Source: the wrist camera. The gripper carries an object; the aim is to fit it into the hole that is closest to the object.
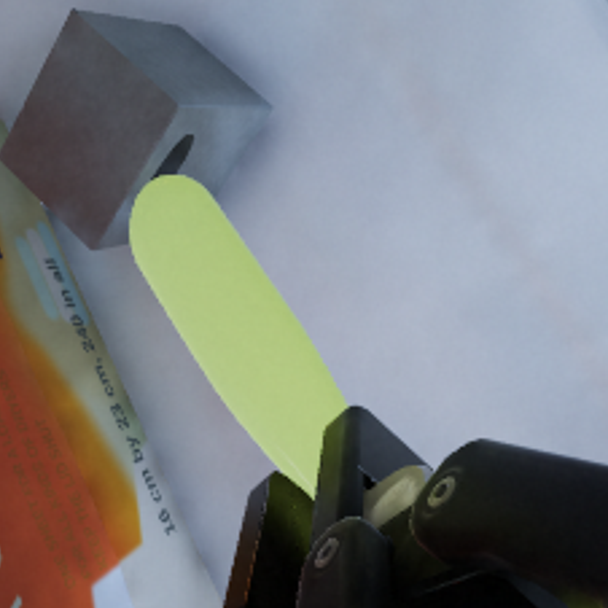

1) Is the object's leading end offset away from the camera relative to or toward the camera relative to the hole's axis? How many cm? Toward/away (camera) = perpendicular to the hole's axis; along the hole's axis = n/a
Toward, 0.68 cm
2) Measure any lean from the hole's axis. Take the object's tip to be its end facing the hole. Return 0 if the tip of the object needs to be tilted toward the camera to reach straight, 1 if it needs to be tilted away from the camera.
0
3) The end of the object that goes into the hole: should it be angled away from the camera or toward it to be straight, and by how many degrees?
Toward the camera, 5°
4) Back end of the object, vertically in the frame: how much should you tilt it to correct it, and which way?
12°, up
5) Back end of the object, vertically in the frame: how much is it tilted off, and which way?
12°, down
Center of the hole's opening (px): [162, 179]
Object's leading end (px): [146, 187]
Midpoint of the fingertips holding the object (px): [342, 484]
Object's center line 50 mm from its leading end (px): [280, 393]
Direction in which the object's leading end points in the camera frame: [-0.52, -0.80, 0.31]
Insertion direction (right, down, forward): [-0.70, -0.67, 0.24]
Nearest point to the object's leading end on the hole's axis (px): [167, 184]
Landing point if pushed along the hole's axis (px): [140, 182]
